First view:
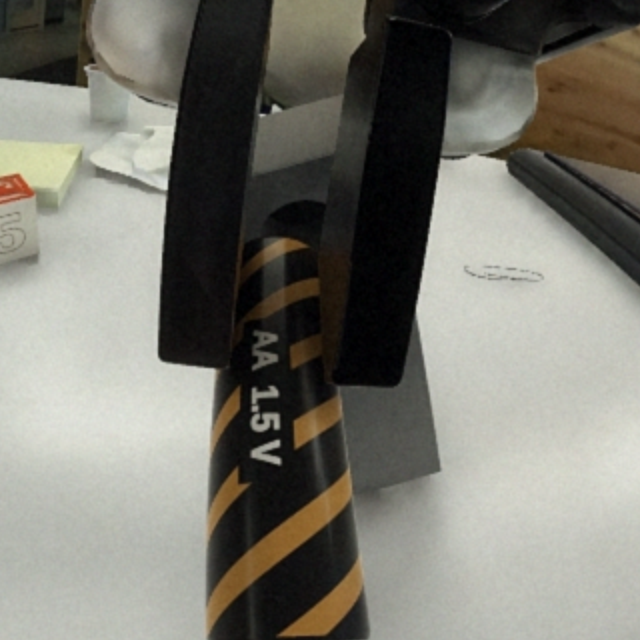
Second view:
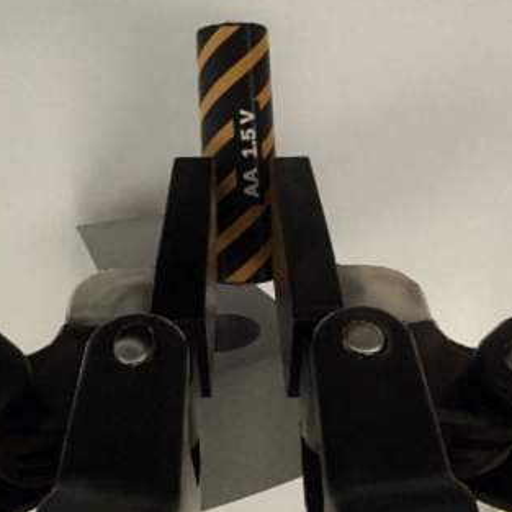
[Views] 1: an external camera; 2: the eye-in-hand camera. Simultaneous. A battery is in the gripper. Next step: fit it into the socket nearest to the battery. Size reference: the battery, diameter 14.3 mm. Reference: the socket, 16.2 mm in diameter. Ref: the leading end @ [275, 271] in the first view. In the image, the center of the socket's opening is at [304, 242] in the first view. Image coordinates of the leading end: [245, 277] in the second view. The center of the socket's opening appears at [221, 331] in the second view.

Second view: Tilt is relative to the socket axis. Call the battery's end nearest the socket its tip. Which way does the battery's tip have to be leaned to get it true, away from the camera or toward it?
Away
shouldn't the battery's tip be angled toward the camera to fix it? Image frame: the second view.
no
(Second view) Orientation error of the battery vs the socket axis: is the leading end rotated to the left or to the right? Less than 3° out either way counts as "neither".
neither
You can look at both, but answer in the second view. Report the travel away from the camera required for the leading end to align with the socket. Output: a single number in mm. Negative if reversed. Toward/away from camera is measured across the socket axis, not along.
2.5
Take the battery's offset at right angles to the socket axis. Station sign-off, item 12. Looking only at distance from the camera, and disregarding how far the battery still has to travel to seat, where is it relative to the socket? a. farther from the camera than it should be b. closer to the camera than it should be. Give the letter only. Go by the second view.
b
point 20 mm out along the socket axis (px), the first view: [317, 315]
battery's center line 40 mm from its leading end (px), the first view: [283, 562]
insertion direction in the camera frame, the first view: [-0.15, -0.42, 0.90]
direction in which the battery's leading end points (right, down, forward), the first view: [-0.10, -0.58, 0.81]
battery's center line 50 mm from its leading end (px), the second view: [231, 22]
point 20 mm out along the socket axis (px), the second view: [213, 244]
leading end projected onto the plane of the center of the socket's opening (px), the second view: [249, 335]
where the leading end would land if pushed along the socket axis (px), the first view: [273, 227]
